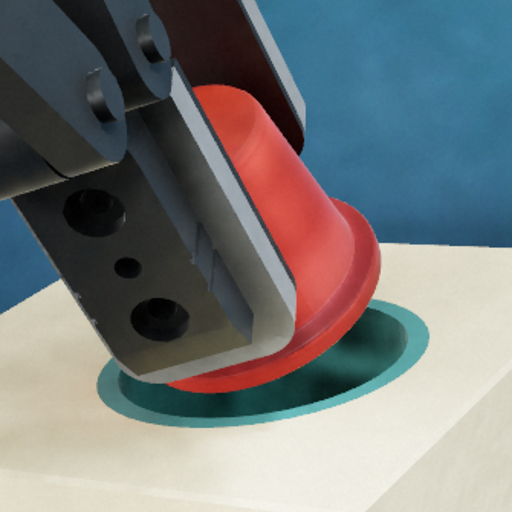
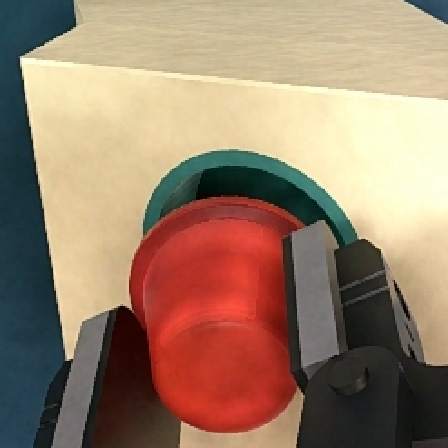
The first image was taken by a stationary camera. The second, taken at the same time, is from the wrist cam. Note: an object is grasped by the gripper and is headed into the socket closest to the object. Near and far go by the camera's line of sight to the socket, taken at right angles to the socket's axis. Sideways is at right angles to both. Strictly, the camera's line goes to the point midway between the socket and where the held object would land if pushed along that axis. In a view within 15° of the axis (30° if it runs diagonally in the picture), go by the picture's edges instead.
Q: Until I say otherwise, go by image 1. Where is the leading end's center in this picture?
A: (257, 296)
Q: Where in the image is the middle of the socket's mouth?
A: (262, 356)
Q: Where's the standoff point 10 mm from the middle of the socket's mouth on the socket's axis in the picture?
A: (250, 283)
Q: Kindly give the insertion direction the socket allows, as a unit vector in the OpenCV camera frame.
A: [0.15, 0.93, 0.33]
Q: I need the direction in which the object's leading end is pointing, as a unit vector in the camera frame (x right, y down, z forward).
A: [0.36, 0.71, 0.60]
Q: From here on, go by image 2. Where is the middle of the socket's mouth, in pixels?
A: (251, 265)
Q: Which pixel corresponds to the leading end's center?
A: (230, 285)
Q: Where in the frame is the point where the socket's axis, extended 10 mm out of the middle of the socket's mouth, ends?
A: (226, 293)
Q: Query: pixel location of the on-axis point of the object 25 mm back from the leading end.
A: (226, 374)
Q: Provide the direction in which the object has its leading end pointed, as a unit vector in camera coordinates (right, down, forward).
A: [0.02, -0.50, 0.87]
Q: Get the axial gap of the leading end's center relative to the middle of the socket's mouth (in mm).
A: 8.2 mm
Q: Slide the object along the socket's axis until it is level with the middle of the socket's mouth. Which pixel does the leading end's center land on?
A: (250, 262)
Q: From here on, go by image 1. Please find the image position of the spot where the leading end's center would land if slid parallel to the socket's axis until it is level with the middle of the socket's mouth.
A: (267, 355)
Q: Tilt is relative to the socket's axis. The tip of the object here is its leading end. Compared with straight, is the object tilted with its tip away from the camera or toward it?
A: It's tilted with its tip away from the camera.
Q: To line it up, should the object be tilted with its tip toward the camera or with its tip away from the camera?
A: Tilt it 19° with its tip toward the camera.
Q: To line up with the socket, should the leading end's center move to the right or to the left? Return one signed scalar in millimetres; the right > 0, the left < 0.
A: -0.6
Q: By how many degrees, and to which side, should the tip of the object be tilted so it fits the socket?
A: 15° to the left
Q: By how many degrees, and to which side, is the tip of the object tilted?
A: 15° to the right
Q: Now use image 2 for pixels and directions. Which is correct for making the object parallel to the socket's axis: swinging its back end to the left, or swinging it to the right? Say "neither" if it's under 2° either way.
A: Left
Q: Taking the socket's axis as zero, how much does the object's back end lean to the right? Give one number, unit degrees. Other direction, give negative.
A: 19
